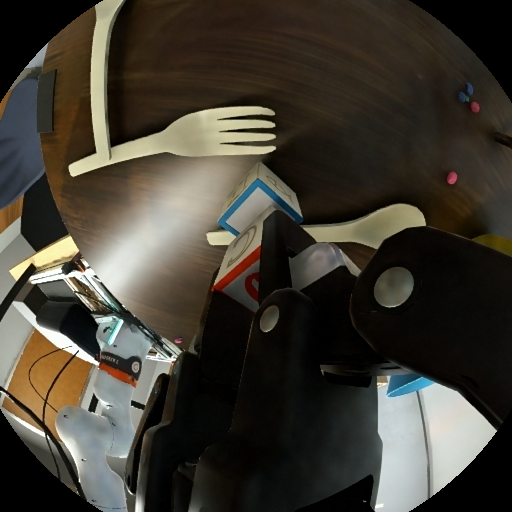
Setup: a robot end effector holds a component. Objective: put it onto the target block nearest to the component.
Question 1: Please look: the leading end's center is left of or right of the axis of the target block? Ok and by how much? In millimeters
right, 6.3 mm
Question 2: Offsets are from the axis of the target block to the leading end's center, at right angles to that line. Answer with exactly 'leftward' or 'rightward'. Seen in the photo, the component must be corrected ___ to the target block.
leftward
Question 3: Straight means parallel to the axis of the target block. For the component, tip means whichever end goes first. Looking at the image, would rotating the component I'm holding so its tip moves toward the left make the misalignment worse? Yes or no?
No
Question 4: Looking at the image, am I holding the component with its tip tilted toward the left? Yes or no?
No
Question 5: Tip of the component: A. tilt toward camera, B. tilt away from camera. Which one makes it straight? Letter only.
A
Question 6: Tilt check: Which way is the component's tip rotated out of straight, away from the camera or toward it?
The tip is rotated 4° away from the camera.
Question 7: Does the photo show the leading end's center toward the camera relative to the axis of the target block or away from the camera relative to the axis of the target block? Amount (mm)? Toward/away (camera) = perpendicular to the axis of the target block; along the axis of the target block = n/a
away, 10.3 mm
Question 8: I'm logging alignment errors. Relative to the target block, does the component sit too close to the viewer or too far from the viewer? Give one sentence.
It sits too far from the viewer.
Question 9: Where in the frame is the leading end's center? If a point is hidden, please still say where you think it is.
[272, 245]
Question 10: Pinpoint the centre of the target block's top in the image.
[259, 221]
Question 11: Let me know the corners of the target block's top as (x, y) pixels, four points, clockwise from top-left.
[257, 177], [305, 220], [261, 256], [215, 223]
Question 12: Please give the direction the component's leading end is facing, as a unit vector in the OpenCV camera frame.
[0.13, -0.59, 0.80]
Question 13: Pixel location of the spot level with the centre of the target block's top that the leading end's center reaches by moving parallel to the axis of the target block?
[272, 240]
